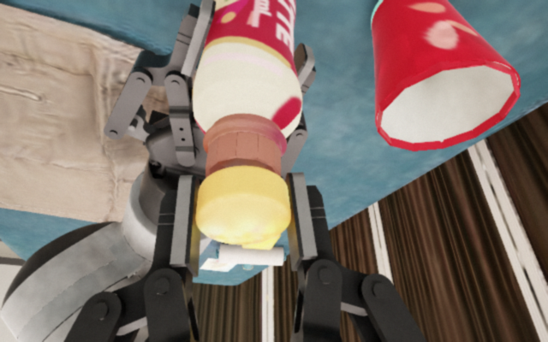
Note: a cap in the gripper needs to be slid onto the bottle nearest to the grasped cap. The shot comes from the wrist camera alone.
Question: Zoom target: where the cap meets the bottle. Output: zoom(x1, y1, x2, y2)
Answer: zoom(160, 120, 320, 280)
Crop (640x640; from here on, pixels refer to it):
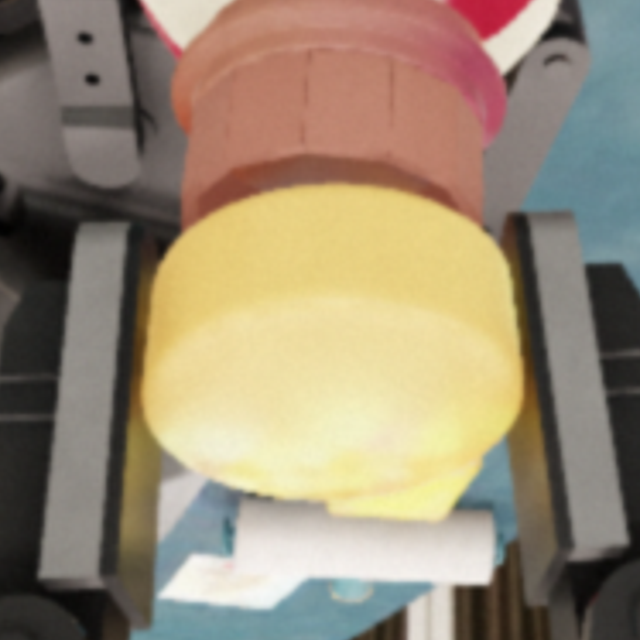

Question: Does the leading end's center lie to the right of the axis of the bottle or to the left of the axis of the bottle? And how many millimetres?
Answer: 1 mm right

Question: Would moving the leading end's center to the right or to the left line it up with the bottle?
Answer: left

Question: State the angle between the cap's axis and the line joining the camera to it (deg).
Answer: 54

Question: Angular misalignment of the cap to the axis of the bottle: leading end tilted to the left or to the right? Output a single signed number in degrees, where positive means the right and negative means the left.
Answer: -5

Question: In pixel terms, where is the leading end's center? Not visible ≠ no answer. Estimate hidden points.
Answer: (337,286)

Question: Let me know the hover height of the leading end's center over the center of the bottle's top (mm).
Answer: 5

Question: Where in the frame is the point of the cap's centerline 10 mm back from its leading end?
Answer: (339,363)

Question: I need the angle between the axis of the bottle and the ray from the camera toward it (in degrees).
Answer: 61

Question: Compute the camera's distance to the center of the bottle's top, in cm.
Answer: 13.4 cm

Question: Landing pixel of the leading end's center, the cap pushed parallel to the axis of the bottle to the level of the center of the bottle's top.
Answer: (340,245)

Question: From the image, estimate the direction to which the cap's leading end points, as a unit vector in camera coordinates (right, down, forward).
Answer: [-0.08, -0.77, 0.64]

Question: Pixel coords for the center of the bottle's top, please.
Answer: (331,232)

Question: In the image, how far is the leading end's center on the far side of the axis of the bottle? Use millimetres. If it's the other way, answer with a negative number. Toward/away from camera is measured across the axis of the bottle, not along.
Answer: 3

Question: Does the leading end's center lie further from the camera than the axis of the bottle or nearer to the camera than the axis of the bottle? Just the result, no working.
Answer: further

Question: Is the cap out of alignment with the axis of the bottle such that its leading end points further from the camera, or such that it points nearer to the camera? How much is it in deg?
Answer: 10° further

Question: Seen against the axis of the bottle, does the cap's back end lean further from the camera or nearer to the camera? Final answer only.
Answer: nearer
